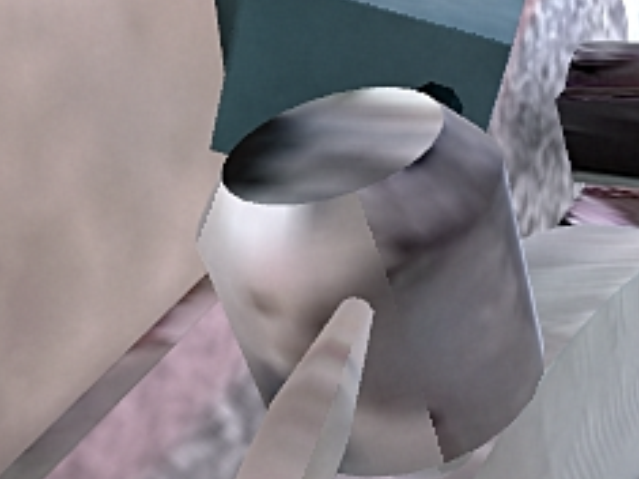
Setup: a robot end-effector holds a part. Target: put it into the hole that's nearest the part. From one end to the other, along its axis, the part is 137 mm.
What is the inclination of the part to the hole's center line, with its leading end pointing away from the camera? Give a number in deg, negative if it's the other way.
-4.2

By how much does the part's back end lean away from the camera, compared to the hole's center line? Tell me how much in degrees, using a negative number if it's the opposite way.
4.2

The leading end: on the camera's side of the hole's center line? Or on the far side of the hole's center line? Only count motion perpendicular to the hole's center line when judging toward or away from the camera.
Camera's side

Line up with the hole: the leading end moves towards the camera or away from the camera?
Away

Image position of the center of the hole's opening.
[434, 109]

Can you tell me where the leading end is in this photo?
[357, 311]

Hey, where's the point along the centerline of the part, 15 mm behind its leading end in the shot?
[322, 393]

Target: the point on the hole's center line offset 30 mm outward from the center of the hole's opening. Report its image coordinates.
[405, 183]

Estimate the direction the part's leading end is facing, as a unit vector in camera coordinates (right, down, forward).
[0.29, -0.41, 0.87]

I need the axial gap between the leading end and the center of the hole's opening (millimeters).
70.3

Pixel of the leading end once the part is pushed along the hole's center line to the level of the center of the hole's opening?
[441, 96]
